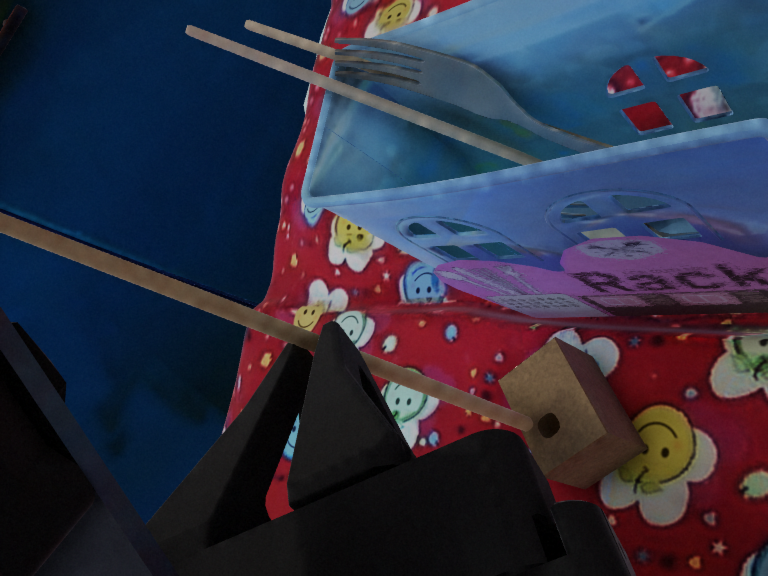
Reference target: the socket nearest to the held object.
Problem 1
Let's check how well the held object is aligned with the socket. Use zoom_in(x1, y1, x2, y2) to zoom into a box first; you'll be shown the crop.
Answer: zoom_in(460, 370, 590, 500)
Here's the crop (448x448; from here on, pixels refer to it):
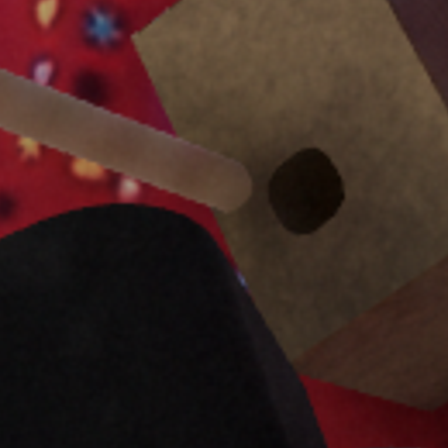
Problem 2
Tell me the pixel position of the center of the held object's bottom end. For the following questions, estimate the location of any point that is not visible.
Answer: (234, 187)
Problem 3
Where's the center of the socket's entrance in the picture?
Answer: (305, 191)
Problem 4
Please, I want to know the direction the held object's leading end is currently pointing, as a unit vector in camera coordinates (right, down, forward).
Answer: [0.68, 0.34, 0.65]
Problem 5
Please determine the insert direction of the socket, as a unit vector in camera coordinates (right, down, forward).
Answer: [0.69, 0.33, 0.64]
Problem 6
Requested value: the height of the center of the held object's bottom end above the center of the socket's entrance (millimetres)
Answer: 2.1 mm
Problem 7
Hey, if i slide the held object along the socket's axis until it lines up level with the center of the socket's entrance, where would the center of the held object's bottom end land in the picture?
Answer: (245, 192)
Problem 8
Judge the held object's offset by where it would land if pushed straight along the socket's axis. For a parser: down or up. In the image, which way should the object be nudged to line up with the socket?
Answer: up
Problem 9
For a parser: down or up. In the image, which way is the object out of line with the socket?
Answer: down
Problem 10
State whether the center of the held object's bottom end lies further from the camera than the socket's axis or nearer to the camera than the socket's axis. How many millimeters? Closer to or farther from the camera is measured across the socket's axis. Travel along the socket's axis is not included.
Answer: Further, 6.7 mm
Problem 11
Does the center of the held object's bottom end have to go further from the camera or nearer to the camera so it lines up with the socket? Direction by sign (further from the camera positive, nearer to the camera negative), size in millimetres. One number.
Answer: -6.7
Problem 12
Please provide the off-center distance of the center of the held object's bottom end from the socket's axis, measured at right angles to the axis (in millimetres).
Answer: 7.0 mm
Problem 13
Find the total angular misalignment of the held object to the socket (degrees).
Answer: 1°
